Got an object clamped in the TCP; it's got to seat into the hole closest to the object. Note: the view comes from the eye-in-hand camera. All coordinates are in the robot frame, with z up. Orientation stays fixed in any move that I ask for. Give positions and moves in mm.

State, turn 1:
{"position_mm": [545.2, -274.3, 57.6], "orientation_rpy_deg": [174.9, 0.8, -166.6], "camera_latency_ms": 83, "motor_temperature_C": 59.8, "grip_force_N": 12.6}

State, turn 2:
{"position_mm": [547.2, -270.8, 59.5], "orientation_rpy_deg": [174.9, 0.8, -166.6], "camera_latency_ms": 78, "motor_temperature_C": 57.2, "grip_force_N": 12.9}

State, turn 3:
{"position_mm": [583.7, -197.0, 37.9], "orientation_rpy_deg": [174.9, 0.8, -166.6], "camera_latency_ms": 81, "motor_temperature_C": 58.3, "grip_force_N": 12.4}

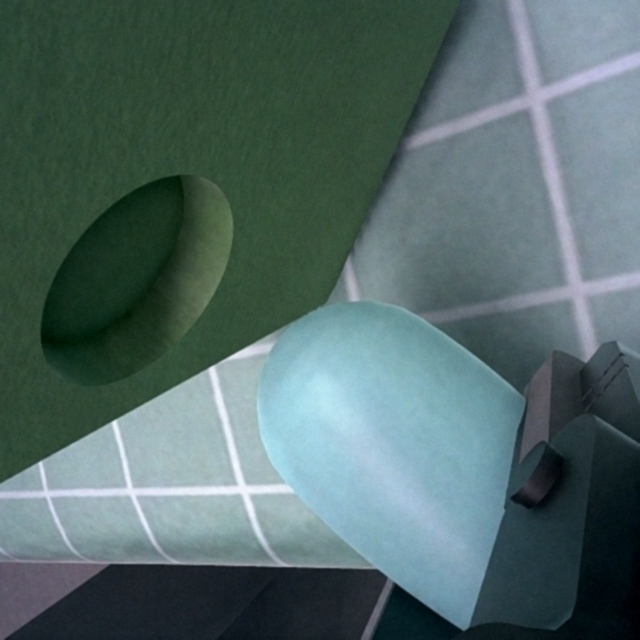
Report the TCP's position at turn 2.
[547.2, -270.8, 59.5]
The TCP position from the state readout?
[583.7, -197.0, 37.9]
